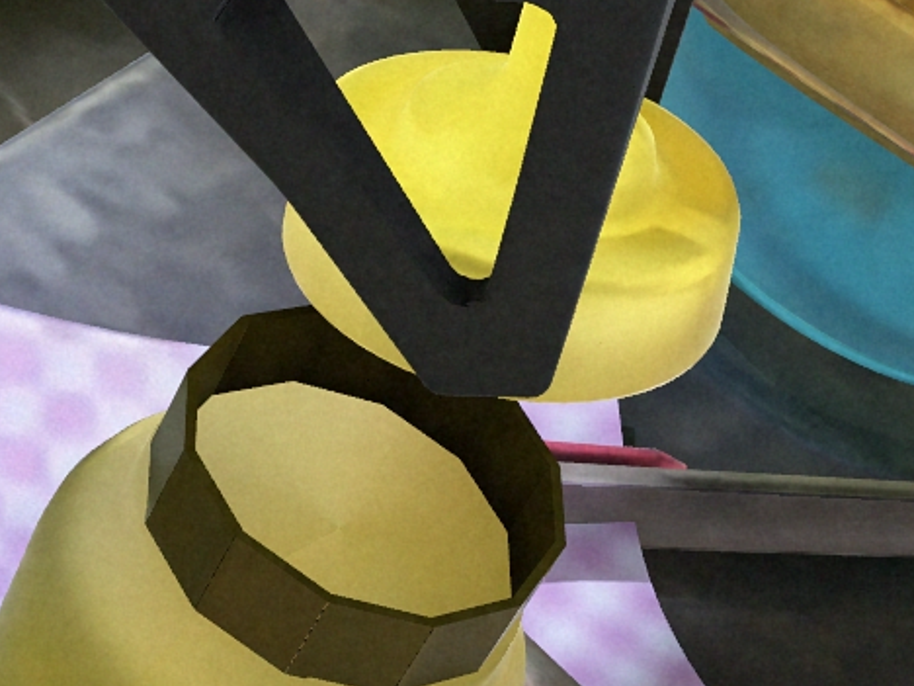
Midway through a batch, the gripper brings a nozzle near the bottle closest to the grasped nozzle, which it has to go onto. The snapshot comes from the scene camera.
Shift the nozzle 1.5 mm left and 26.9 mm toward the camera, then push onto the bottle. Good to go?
Not yet. Tilt the nozzle's upper end 15.7° right and 3.8° toward the camera, pivoting on its leading end. Then make that move, and guide it straight on.
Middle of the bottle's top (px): (378, 458)
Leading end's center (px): (502, 272)
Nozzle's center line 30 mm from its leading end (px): (544, 66)
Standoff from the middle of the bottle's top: 12.9 mm
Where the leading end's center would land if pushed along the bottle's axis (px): (462, 340)
